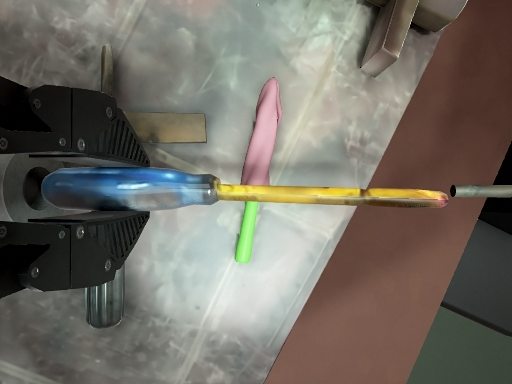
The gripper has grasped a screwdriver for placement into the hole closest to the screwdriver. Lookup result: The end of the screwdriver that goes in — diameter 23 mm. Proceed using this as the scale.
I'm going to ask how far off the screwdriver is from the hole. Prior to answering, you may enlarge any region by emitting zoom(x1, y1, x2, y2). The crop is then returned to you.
zoom(0, 60, 220, 280)
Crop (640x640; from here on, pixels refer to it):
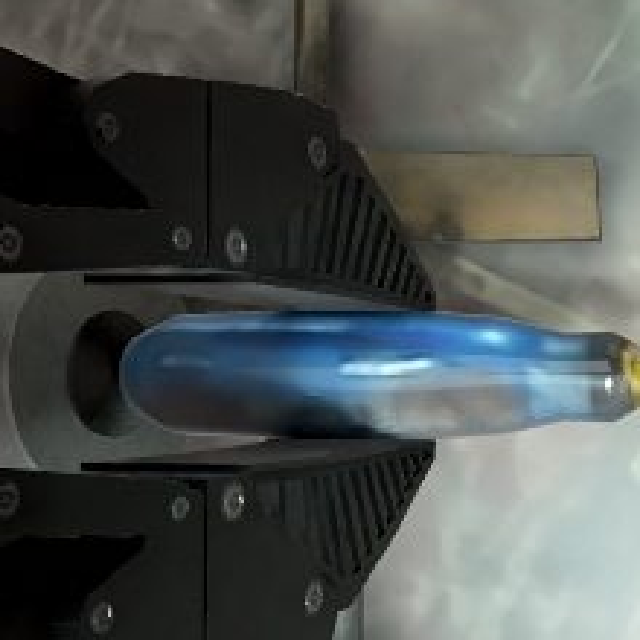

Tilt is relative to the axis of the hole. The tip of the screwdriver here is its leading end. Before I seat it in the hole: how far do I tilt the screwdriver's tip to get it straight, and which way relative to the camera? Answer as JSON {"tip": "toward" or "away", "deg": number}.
{"tip": "away", "deg": 2}

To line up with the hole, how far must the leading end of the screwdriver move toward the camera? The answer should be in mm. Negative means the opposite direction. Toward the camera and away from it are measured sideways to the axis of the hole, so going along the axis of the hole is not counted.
-4

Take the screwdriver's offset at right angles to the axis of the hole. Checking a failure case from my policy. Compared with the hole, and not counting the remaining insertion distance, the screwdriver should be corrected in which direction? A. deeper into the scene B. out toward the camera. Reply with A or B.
A

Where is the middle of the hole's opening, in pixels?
(115, 373)

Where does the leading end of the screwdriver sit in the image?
(140, 373)

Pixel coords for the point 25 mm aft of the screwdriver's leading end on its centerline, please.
(264, 375)

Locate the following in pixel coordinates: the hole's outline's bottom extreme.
(114, 438)

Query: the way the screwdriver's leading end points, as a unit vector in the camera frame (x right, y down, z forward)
[-1.00, -0.02, 0.08]

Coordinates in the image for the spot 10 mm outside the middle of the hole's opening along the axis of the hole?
(162, 374)

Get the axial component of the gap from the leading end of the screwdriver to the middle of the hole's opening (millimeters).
9

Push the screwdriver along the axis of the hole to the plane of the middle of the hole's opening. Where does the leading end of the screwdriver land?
(99, 373)

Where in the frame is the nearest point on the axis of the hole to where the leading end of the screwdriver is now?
(156, 374)
